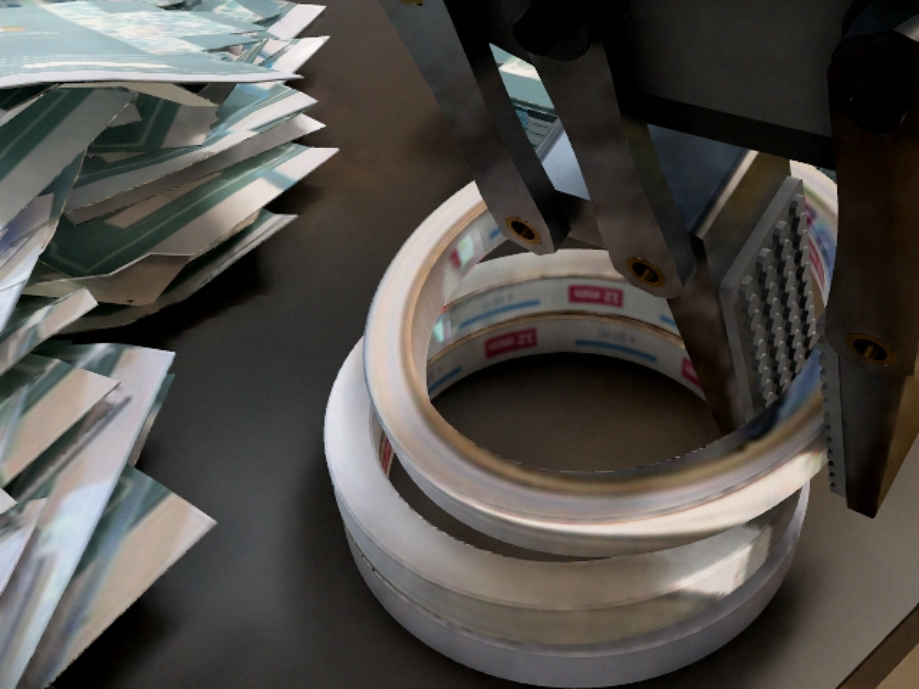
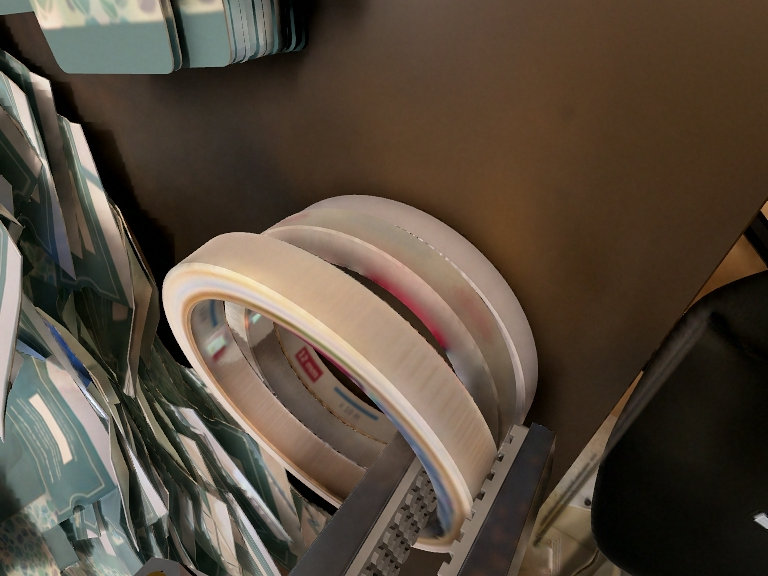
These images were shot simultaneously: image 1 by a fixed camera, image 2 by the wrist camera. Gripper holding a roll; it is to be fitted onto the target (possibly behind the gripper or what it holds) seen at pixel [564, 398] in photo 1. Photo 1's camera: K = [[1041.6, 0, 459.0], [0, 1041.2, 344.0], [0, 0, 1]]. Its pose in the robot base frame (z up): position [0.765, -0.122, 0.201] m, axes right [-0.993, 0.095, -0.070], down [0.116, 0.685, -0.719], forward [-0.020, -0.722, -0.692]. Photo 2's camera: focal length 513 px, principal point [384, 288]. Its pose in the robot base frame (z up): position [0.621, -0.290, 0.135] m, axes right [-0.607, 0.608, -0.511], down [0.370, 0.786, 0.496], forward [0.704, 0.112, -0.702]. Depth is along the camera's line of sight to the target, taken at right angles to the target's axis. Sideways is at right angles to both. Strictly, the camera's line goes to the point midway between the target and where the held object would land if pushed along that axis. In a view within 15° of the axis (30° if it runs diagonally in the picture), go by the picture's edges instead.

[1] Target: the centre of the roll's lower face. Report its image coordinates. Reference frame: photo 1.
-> [618, 335]

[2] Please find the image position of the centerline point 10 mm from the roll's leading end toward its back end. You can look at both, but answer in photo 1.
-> [611, 300]

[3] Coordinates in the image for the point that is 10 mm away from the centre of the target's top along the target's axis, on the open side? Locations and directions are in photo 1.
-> [564, 362]

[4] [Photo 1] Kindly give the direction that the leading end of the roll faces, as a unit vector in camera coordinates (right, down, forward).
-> [0.24, 0.63, 0.74]

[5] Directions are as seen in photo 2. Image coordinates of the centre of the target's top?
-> [344, 379]

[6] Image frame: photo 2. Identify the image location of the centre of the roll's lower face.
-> [333, 387]

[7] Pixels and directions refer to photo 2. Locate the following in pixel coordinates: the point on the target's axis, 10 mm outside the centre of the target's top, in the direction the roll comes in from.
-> [323, 401]

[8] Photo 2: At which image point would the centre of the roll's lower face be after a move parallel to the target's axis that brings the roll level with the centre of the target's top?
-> [359, 359]

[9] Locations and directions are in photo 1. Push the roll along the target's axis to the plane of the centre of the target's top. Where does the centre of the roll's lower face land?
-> [615, 379]

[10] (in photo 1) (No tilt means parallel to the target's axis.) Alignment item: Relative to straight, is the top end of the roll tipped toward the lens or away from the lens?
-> The top end is tipped 6° toward the lens.

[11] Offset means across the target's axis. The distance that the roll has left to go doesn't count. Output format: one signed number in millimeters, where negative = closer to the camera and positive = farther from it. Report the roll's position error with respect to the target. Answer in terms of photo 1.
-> 5.6

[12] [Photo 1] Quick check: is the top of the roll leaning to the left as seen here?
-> Yes.

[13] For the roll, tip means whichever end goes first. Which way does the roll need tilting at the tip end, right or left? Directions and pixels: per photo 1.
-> Left

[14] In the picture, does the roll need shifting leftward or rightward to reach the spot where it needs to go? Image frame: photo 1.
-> It needs shifting leftward.

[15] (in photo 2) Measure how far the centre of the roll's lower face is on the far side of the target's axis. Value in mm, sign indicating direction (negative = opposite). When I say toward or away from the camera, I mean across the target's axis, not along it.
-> -11.4
